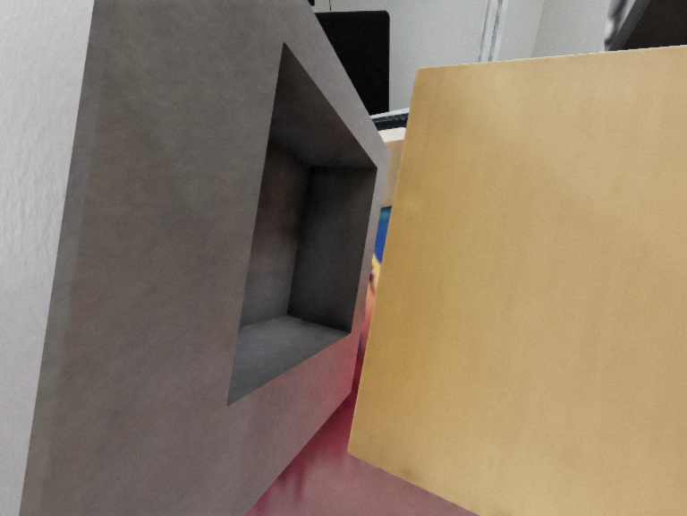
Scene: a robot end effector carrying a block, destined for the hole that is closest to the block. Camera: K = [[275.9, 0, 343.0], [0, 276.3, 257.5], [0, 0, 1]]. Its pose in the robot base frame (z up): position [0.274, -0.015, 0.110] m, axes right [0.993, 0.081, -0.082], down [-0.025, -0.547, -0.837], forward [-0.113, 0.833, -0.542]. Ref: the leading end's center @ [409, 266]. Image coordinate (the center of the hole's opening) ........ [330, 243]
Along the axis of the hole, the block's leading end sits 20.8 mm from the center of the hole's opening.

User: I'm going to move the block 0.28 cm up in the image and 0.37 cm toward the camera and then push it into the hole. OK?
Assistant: Yes. It's already straight, so go ahead.
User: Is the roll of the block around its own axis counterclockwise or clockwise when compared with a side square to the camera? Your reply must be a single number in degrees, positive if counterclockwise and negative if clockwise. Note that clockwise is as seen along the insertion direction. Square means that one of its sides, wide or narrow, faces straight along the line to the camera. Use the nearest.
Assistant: 0
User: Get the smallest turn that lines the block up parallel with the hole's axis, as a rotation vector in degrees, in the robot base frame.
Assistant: [0, -1, 1]
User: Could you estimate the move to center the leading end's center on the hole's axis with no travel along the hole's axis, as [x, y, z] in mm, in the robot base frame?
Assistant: [-0.5, -1.4, 4.4]
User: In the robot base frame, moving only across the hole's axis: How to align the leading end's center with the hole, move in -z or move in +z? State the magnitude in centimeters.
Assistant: +z, 0.44 cm
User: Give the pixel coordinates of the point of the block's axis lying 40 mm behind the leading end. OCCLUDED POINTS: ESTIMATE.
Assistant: [614, 304]
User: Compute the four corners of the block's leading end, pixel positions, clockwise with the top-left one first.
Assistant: [416, 66], [437, 183], [406, 352], [345, 453]
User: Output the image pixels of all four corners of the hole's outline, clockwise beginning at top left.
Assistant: [283, 40], [377, 168], [350, 333], [226, 407]
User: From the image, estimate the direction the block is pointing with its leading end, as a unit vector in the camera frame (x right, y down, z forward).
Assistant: [-0.91, -0.17, 0.37]
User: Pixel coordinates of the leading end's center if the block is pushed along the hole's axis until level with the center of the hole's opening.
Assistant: [334, 254]
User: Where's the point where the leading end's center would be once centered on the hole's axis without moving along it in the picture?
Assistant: [408, 254]
